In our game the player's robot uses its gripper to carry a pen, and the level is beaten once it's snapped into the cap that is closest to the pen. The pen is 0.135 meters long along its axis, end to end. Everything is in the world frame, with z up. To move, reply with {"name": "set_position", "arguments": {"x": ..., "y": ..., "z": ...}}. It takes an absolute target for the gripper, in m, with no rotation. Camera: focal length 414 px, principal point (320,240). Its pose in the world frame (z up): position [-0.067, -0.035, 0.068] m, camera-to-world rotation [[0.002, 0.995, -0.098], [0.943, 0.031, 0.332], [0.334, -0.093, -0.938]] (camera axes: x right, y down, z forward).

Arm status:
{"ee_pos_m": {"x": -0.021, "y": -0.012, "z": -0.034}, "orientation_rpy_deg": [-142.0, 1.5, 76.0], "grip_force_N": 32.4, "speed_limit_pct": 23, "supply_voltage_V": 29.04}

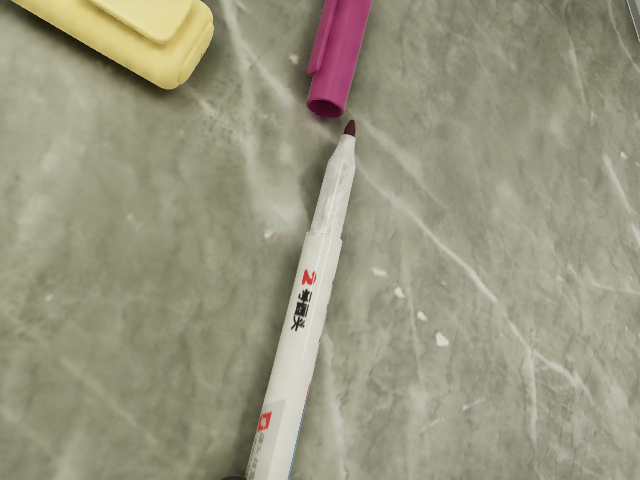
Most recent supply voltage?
29.04 V
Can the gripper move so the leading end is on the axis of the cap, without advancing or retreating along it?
{"name": "set_position", "arguments": {"x": -0.023, "y": -0.020, "z": -0.035}}
